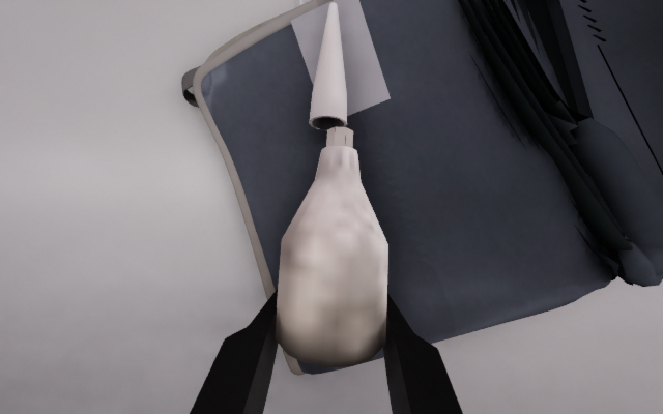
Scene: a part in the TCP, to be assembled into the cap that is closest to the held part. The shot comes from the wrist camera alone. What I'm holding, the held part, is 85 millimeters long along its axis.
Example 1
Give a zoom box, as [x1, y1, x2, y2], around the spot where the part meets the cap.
[270, 100, 410, 240]
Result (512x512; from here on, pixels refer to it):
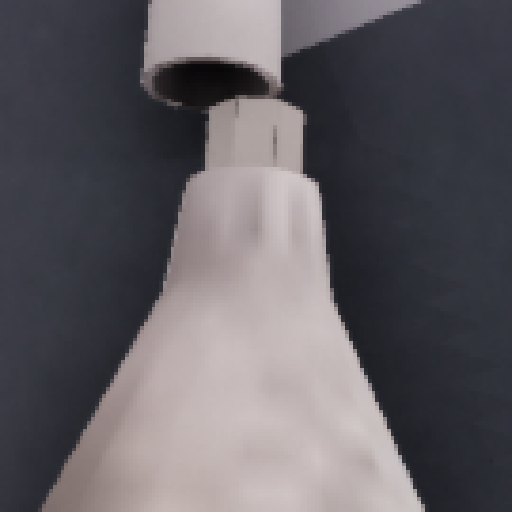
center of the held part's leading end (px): (256, 118)
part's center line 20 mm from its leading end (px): (247, 283)
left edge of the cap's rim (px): (151, 84)
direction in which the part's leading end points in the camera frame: [0.05, -0.99, 0.10]
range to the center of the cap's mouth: 10.1 cm
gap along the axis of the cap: 1.6 mm
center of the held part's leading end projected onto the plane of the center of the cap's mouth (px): (256, 105)
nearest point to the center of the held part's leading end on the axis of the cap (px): (210, 100)

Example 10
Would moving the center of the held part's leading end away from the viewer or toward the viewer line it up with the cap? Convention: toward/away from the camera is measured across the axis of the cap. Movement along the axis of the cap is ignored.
toward

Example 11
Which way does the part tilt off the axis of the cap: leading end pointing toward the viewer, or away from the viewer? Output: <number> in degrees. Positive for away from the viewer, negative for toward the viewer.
4

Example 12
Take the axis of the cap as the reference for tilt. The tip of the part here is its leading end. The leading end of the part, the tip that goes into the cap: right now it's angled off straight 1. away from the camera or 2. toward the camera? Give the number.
1
